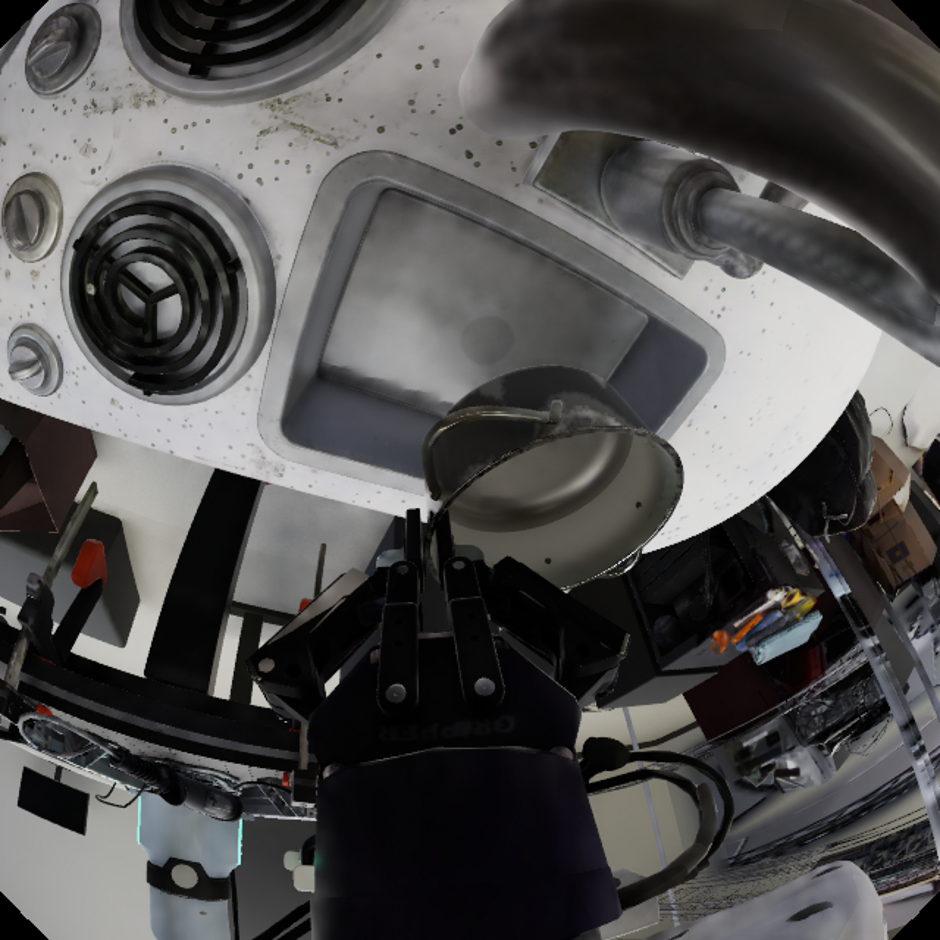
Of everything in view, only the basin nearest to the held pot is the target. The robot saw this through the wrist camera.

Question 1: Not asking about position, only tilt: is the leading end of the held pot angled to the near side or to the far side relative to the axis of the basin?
Near side
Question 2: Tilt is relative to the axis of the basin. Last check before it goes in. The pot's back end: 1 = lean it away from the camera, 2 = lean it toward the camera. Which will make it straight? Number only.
2
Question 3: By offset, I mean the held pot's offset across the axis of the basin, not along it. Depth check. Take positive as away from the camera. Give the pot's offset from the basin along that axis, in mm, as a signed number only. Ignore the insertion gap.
+26.3
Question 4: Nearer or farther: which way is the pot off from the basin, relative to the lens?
Farther
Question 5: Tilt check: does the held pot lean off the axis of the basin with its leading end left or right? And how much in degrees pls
Left, 4°
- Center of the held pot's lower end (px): [526, 446]
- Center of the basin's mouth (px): [503, 390]
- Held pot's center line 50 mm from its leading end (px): [554, 515]
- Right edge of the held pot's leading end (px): [610, 415]
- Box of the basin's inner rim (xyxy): [275, 170, 717, 522]
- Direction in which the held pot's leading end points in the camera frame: [-0.19, -0.71, 0.68]
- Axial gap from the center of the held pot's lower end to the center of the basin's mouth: 20.8 mm
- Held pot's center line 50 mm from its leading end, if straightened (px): [546, 512]
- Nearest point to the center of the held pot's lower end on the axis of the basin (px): [509, 411]
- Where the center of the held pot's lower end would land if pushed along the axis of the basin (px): [518, 424]
